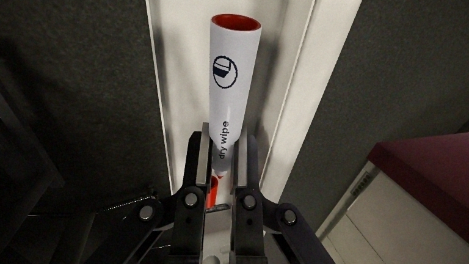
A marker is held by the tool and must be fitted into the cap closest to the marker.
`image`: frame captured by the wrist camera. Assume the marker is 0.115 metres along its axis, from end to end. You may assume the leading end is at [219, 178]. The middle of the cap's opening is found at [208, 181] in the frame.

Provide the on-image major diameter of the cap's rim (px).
14 px

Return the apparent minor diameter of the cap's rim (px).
11 px

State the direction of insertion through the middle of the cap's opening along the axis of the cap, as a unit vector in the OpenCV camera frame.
[-0.10, 0.82, 0.57]

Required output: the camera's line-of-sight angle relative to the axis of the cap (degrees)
40 deg

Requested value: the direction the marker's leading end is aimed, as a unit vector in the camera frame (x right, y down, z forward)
[-0.11, 0.67, 0.73]

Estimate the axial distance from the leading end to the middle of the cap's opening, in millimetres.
7 mm

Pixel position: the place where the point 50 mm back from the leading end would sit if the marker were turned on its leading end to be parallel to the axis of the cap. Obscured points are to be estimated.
[223, 127]

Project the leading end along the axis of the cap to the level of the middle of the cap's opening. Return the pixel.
[219, 184]

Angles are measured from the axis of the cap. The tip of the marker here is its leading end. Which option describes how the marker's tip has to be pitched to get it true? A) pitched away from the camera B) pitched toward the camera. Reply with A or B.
B

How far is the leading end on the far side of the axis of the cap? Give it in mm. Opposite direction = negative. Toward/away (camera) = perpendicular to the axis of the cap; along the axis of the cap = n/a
-2
